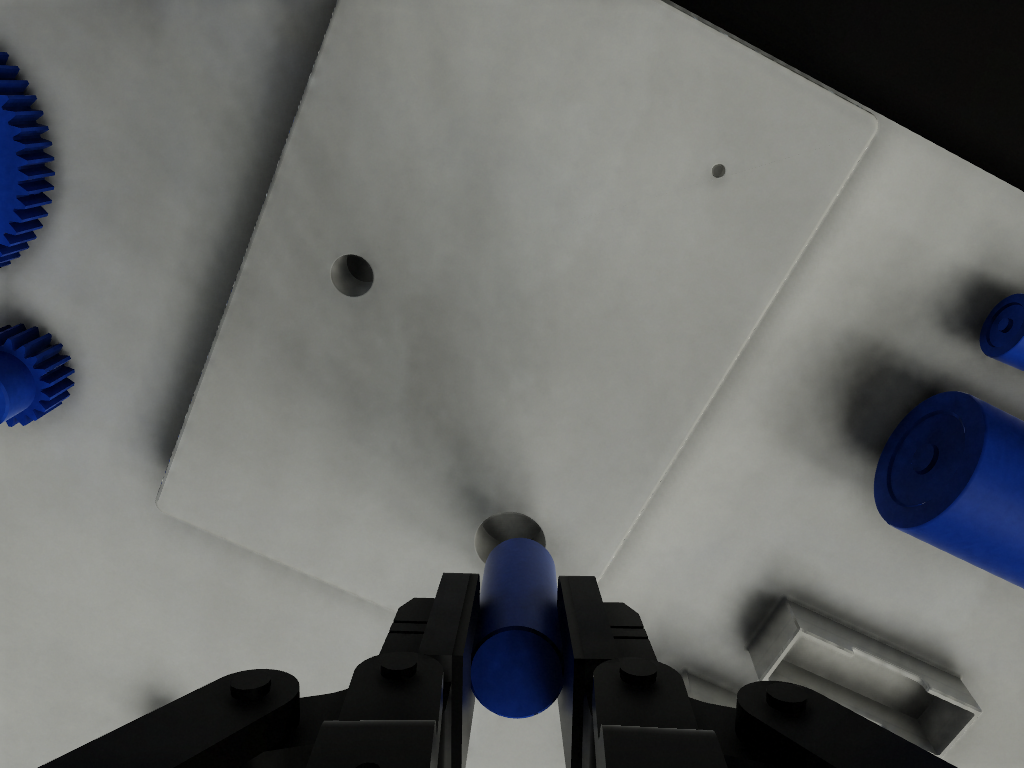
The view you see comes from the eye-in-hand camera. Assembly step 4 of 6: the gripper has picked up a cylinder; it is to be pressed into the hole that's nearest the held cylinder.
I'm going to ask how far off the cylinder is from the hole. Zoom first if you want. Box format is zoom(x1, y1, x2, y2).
zoom(350, 408, 710, 768)
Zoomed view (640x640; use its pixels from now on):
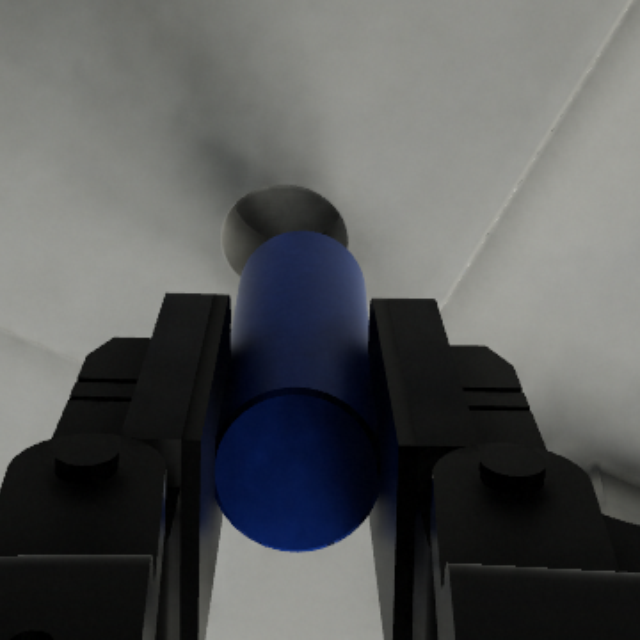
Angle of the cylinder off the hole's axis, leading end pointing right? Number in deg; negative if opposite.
0
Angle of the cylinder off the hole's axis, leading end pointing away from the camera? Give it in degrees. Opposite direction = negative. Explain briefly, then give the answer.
If it were straight, the cylinder would be seen about 33° from end-on
It's seen about 20° from end-on
Its rear end leans 33 - 20 = 13° toward the camera, so its leading end points away from the camera
Final answer: 13
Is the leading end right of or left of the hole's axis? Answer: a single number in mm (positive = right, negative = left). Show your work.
Leading end at [302, 291], hole at [284, 240]
Gap along the axis ≈ 11.7 mm
Pushed straight in, it lands at [305, 242]
Its miss has a component of 21.1 px right
Scale that way ≈ 7.43 px/mm
Offset = 21.1 / 7.43 = 2.8 mm
Final answer: 2.8
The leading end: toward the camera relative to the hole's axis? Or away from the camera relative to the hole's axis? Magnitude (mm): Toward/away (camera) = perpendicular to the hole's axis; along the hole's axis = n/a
0.0 mm
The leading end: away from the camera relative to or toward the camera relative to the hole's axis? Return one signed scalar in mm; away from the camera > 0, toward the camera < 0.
0.0
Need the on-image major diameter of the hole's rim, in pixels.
125 px
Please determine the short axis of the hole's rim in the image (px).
107 px
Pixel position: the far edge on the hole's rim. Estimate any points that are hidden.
[280, 294]
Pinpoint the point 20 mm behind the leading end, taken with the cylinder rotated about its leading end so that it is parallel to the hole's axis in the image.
[295, 389]
